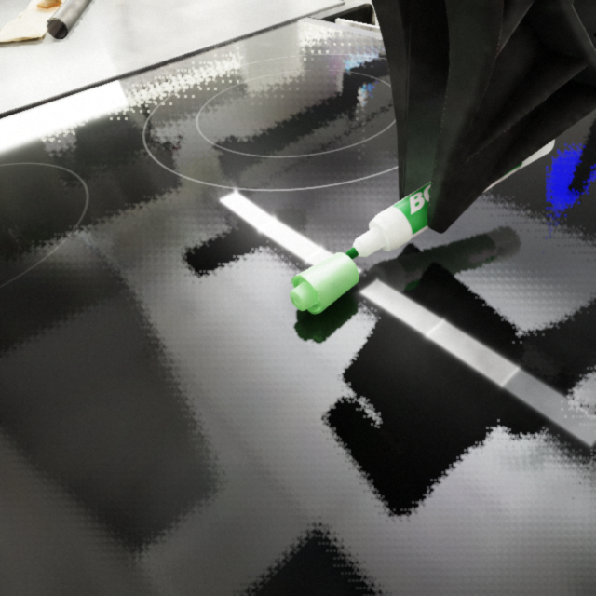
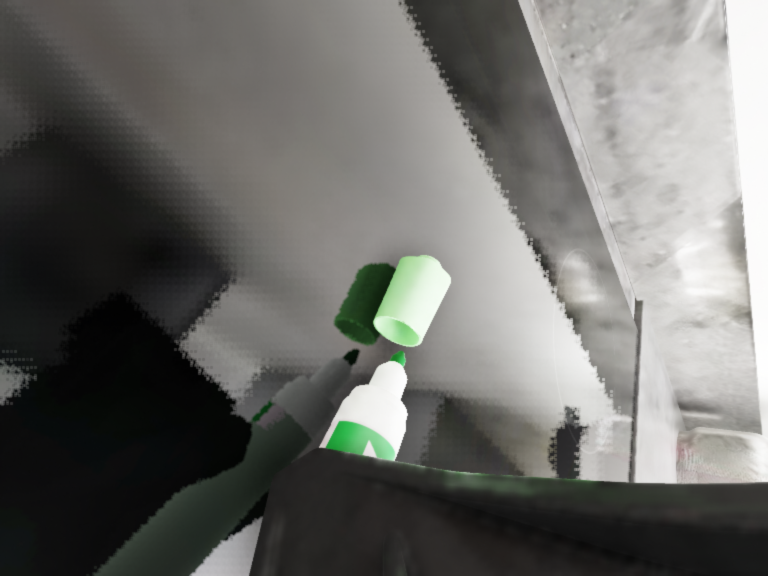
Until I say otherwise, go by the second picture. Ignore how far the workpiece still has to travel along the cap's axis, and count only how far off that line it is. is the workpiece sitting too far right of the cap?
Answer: yes

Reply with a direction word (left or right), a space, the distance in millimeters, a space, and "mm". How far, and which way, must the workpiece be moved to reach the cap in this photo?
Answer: left 4 mm

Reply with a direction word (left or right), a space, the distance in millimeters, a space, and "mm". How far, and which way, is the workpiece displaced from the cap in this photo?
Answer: right 4 mm

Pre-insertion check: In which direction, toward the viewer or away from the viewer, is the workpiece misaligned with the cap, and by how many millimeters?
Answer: Away from the viewer, 3 mm

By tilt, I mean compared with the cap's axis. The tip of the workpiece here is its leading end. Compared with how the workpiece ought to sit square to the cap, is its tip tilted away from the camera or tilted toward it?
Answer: Away from the camera

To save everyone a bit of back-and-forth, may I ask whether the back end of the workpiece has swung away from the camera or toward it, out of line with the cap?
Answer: Toward
